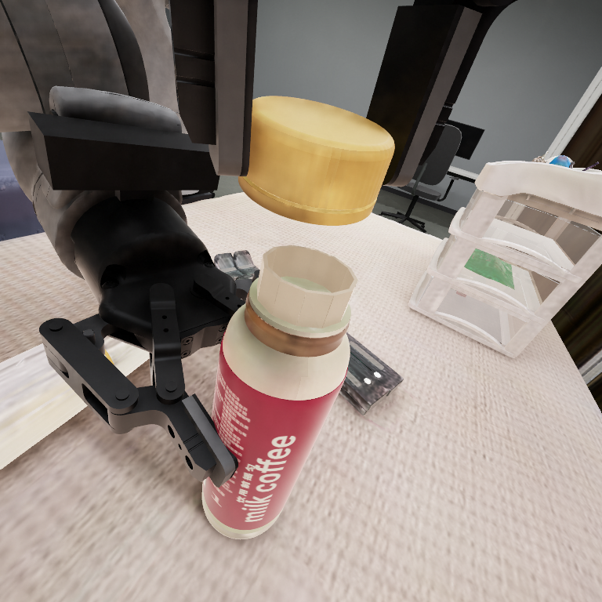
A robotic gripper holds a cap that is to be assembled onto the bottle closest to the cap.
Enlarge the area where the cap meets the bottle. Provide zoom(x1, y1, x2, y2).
zoom(90, 50, 410, 370)
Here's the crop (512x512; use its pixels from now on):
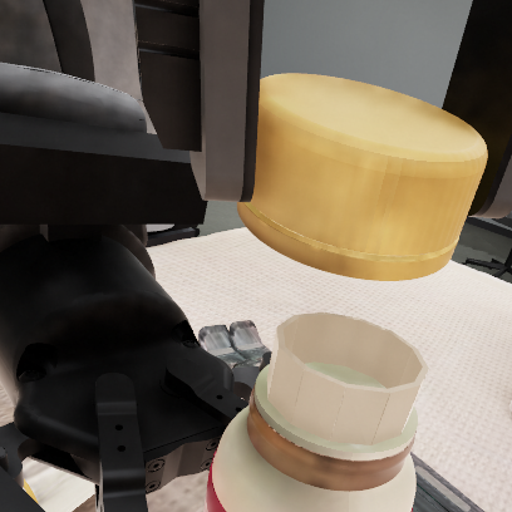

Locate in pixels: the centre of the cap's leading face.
[347, 221]

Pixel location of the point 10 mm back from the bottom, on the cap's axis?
[360, 164]

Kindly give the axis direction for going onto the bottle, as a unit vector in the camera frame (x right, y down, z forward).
[-0.24, 0.80, 0.54]

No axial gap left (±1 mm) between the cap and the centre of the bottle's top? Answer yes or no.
no

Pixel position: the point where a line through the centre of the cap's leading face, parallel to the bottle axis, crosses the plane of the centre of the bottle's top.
[317, 341]

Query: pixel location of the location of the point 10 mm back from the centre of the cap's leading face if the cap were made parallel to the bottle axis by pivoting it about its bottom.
[362, 162]

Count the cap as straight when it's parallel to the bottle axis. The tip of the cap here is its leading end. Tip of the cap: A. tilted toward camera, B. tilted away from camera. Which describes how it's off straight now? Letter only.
B

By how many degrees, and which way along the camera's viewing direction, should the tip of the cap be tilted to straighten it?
11° toward the camera

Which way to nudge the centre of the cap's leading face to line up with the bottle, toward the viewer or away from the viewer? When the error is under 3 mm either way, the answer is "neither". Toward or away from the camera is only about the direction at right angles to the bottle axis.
neither

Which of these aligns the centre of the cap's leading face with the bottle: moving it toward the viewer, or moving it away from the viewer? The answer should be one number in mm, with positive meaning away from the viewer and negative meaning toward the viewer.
2.2
